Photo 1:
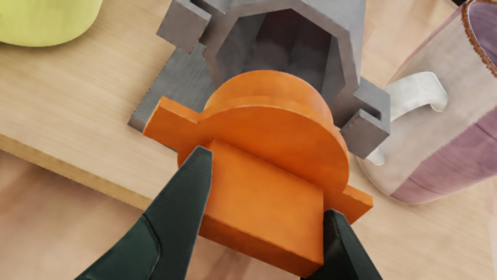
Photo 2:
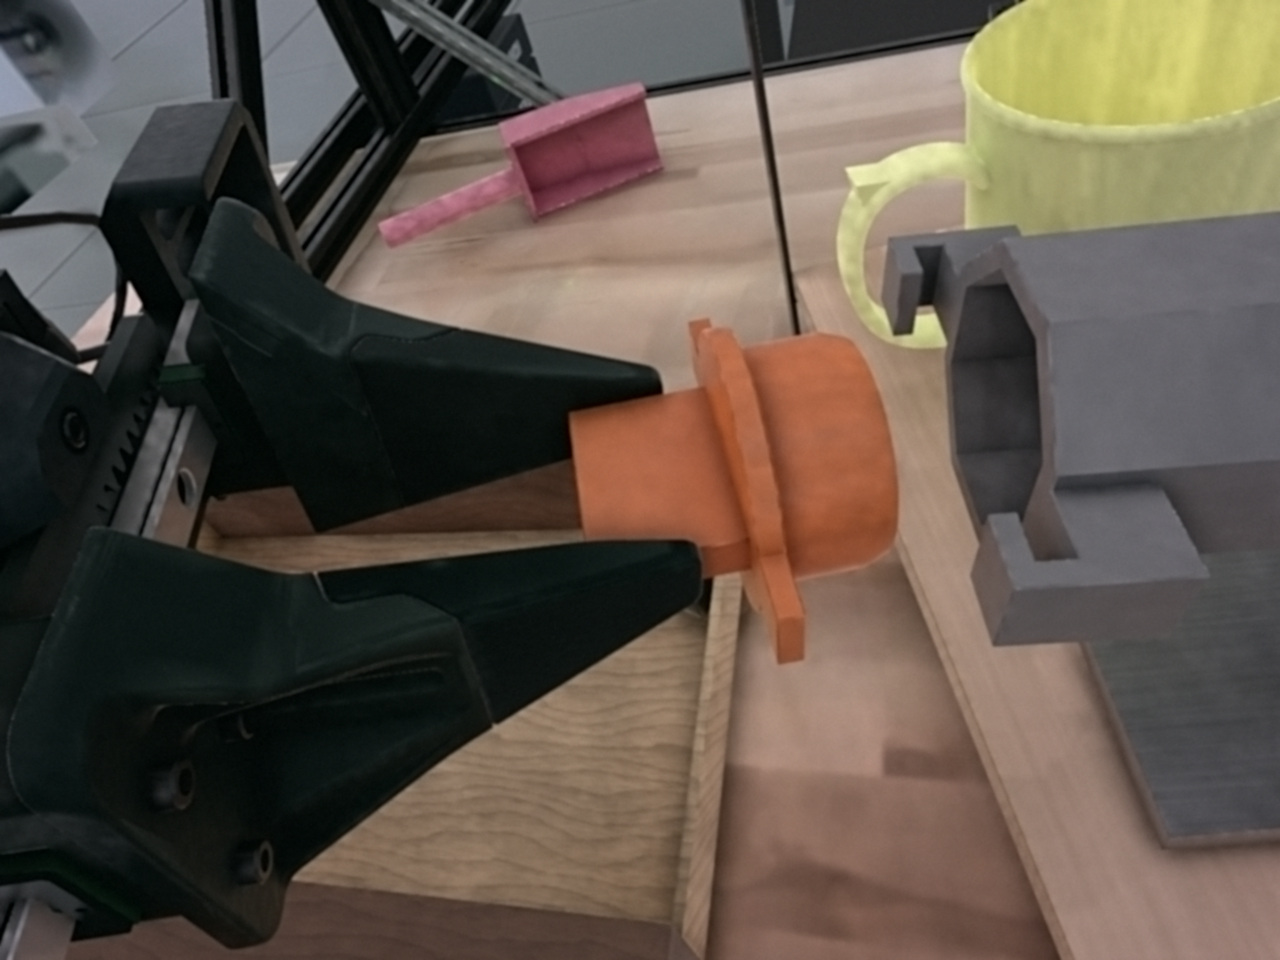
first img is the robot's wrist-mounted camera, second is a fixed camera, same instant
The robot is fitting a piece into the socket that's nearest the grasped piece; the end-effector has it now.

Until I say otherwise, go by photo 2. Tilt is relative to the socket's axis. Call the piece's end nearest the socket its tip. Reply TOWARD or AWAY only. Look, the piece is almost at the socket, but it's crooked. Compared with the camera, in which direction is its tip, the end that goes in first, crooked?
AWAY

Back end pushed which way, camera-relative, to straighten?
Away from the camera.

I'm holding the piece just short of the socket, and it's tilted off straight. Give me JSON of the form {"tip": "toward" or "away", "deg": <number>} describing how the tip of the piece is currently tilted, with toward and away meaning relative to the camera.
{"tip": "away", "deg": 5}

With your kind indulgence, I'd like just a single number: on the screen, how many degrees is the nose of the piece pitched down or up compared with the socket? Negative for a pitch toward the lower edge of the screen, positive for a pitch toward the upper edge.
+7°

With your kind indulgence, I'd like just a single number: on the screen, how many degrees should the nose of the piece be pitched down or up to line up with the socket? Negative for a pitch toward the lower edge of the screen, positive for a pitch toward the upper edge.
-7°

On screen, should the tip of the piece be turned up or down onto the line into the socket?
down

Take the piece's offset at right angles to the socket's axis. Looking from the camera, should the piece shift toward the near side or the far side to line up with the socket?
Near side

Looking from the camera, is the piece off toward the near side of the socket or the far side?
Far side

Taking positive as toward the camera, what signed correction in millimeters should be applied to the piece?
+1.3 mm

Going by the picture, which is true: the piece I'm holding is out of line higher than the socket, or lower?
lower
